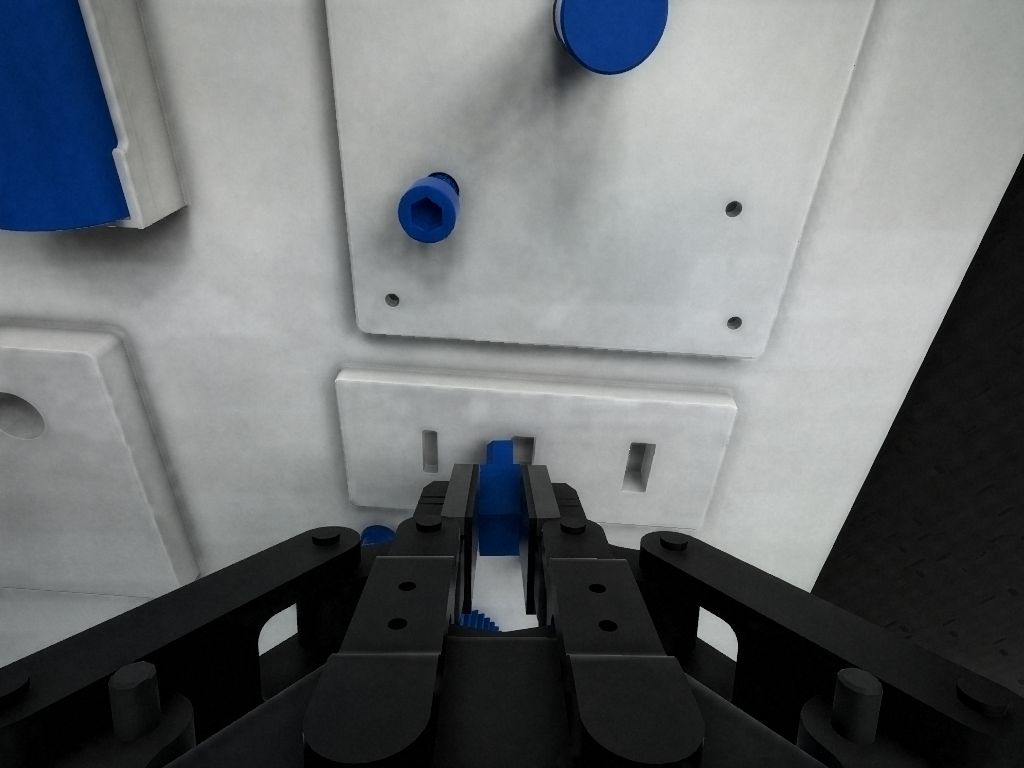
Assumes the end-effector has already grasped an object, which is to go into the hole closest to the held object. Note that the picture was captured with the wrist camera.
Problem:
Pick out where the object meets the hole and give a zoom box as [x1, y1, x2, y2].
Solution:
[400, 380, 580, 560]
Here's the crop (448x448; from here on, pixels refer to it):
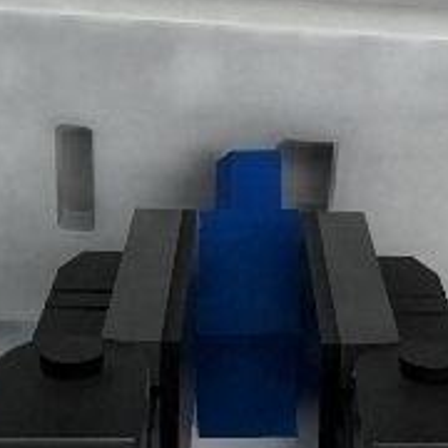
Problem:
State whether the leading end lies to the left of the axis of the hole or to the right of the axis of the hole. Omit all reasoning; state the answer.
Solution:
left
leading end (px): (249, 194)
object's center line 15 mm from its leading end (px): (248, 298)
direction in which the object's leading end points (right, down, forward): [-0.01, -0.70, 0.71]
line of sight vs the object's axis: 51.6°
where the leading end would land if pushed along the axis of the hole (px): (250, 178)
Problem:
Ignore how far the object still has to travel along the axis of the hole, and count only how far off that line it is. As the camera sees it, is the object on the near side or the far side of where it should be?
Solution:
the near side
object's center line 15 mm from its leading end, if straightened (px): (241, 279)
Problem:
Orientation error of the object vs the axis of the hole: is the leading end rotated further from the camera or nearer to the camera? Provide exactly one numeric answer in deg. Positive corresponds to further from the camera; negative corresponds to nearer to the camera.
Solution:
-12.2
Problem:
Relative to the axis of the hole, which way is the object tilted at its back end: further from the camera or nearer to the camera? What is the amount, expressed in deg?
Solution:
12.2° further
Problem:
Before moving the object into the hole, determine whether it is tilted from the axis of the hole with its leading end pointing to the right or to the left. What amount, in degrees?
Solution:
3.8° left
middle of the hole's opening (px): (292, 201)
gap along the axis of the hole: 3 mm
